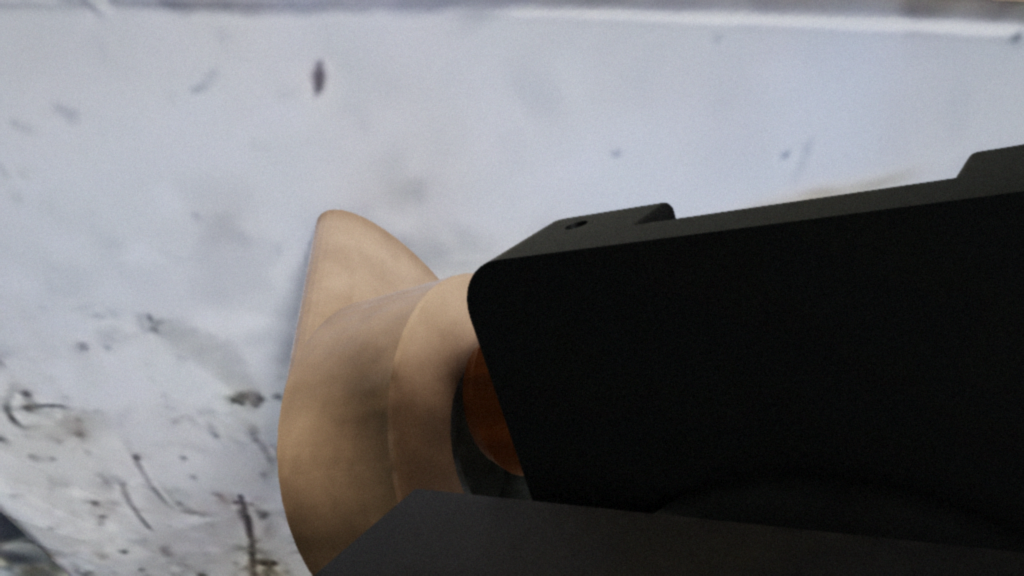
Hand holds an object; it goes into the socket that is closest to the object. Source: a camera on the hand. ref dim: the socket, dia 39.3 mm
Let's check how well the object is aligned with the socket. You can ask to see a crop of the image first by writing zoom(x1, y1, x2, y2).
zoom(280, 140, 710, 570)
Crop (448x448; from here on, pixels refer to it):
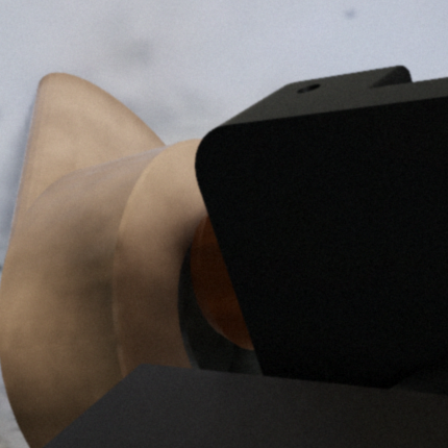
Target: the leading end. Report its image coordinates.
(229, 272)
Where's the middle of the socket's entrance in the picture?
(233, 312)
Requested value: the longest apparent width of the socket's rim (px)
168 px
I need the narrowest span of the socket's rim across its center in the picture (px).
91 px
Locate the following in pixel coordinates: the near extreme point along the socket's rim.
(185, 322)
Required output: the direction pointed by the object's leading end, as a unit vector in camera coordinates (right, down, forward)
[-0.83, 0.19, 0.53]
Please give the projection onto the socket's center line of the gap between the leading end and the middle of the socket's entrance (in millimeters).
3.6 mm
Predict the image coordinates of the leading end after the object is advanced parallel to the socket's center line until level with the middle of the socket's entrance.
(217, 274)
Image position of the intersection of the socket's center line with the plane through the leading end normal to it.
(246, 311)
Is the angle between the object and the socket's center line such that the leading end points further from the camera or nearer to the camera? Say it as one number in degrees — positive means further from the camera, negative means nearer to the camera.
1
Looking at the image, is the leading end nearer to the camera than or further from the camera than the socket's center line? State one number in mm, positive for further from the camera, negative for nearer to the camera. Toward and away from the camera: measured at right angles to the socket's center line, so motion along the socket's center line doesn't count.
-4.5
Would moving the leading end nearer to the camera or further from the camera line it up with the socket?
further
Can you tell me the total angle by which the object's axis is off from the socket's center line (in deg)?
2°
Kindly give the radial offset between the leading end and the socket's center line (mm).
10.5 mm
